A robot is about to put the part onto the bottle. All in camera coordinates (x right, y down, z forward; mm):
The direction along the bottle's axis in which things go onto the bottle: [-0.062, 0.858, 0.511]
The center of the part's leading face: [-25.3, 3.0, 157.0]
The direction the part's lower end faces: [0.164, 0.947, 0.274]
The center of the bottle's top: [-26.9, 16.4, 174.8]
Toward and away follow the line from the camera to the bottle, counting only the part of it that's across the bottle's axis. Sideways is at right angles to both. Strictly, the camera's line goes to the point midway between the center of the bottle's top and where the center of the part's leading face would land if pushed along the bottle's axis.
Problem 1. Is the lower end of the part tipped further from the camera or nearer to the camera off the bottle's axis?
Nearer
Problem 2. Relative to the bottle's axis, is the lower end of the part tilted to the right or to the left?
Right
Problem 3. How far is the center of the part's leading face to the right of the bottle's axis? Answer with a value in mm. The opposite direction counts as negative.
-1
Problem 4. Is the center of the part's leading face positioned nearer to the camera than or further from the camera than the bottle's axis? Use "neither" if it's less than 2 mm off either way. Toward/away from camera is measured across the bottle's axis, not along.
Nearer
